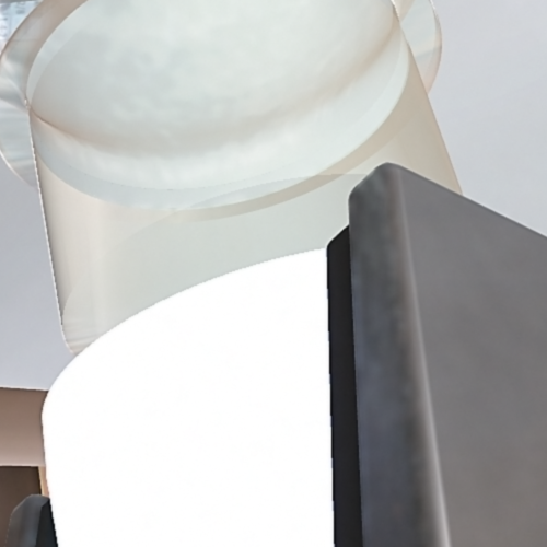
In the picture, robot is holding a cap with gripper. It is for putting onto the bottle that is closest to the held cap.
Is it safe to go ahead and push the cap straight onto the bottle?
Yes. It's lined up and straight, so slide it straight on.
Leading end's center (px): (292, 373)
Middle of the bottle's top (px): (273, 295)
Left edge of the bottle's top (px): (67, 349)
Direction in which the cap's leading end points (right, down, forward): [-0.25, -0.82, 0.51]
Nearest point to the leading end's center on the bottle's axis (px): (293, 373)
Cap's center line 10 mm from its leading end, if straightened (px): (325, 502)
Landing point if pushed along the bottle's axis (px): (272, 295)
